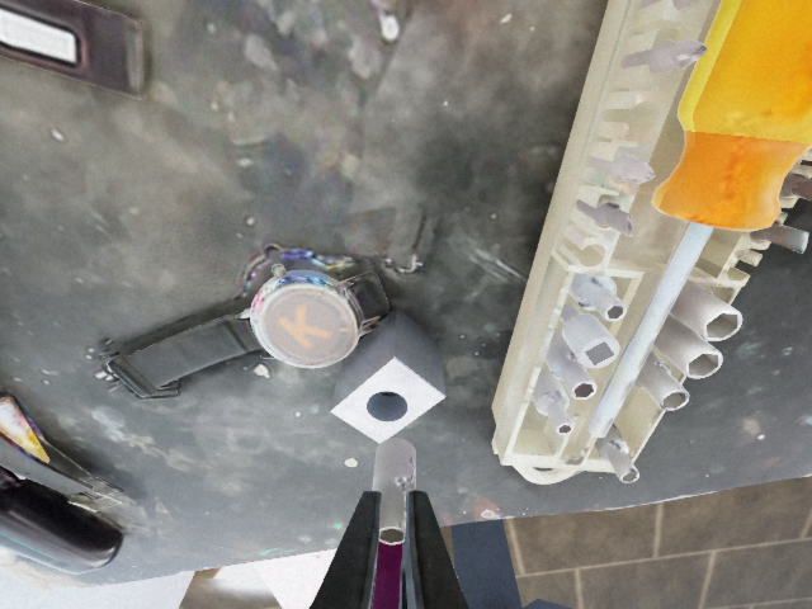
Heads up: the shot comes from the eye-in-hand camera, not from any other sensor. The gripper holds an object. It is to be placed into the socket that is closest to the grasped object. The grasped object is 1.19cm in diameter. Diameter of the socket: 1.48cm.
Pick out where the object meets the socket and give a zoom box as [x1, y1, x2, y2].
[280, 360, 520, 600]
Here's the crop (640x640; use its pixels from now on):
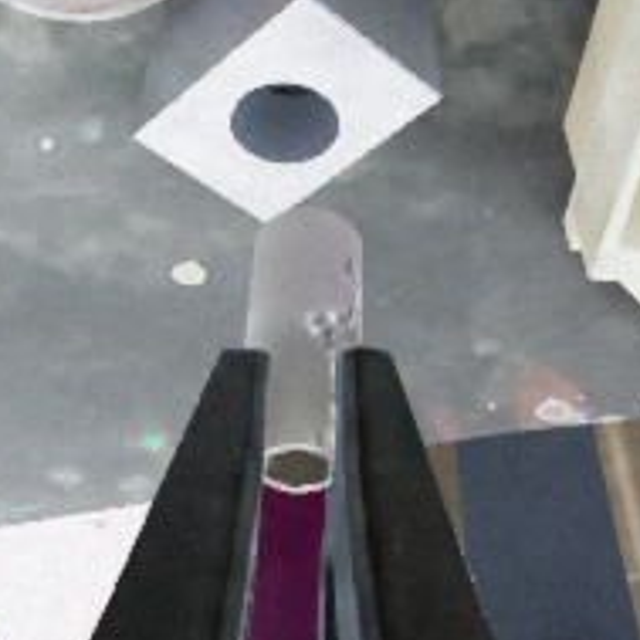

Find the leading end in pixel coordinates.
(308, 240)

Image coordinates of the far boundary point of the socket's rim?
(283, 164)

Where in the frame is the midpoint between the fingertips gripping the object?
(300, 388)

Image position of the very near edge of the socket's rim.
(286, 82)

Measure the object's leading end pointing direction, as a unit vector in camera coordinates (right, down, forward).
[0.02, -0.48, 0.88]

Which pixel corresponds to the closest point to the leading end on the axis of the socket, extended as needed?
(275, 251)

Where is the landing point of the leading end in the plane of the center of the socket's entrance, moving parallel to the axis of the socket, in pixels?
(313, 114)

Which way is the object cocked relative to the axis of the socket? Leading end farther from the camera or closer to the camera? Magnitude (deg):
0 degrees

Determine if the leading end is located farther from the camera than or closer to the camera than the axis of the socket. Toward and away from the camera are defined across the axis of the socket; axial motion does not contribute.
closer

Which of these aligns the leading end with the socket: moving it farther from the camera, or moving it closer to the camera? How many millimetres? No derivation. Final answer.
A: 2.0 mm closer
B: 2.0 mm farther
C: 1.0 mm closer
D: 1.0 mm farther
B

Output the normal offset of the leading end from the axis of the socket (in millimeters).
4.3
